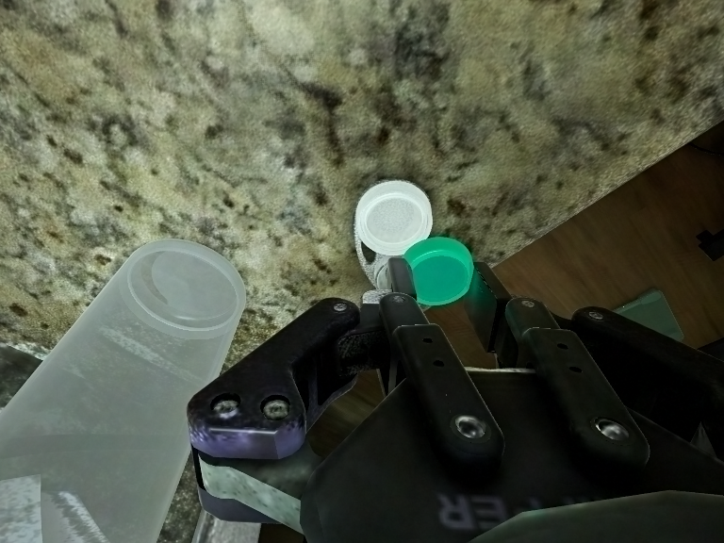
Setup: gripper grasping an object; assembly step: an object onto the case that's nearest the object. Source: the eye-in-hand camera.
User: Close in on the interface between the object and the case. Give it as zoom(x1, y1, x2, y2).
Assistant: zoom(290, 150, 540, 400)
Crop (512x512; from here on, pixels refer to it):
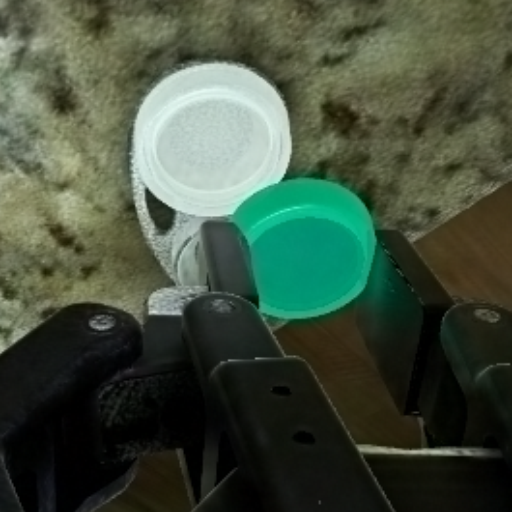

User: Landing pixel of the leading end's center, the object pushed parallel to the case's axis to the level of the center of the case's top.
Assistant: (294, 227)

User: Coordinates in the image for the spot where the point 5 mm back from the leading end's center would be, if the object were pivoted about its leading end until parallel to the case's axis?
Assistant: (300, 255)

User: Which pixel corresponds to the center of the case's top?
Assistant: (234, 268)

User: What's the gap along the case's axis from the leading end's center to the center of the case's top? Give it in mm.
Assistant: 5 mm

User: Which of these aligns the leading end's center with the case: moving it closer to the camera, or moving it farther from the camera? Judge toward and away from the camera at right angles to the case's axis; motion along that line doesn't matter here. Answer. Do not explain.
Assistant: Farther

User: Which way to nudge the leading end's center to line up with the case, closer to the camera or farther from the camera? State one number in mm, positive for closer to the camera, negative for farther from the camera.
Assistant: -9

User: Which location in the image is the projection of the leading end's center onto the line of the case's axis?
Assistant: (236, 282)

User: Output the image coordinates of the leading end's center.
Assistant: (296, 240)

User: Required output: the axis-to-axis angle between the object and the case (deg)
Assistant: 0
